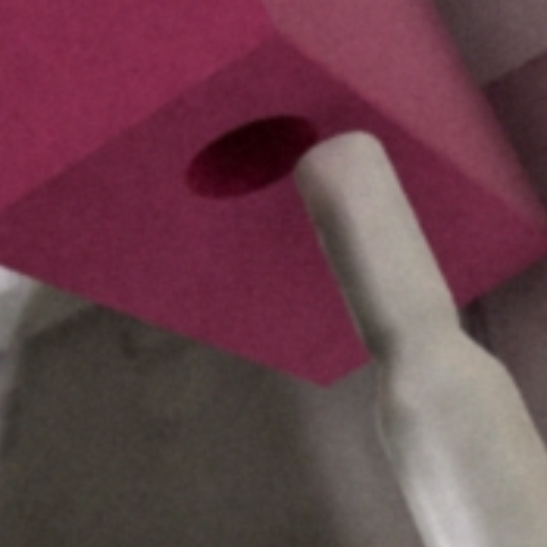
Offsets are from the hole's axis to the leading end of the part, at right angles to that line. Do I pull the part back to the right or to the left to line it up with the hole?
left
